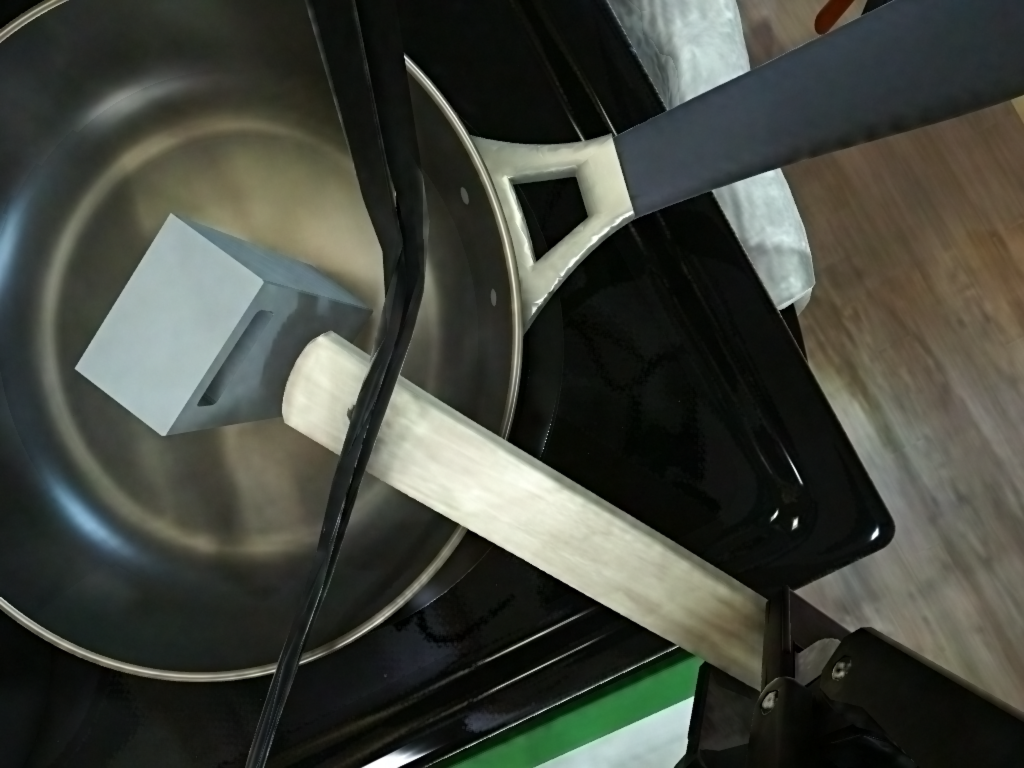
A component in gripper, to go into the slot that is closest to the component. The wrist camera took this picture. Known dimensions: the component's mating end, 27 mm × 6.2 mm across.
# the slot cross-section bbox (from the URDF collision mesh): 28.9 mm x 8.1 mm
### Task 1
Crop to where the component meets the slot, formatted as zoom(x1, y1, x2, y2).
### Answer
zoom(80, 138, 710, 768)
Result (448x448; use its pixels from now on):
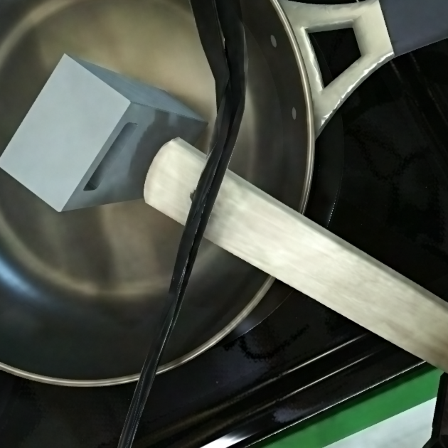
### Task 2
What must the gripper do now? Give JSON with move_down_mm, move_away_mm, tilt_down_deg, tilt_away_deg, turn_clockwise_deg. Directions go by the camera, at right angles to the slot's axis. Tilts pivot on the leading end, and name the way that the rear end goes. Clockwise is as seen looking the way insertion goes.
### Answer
{"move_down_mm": 6.4, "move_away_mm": 0.1, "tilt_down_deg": 6, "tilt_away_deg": -4, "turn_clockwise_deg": 17}
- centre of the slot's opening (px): (110, 156)
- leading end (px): (152, 164)
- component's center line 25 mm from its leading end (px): (214, 201)
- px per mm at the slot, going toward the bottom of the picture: 3.0
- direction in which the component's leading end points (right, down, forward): [-0.86, -0.51, -0.01]
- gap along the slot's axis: 13.4 mm
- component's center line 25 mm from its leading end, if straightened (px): (209, 206)
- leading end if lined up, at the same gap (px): (140, 179)
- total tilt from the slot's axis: 7°
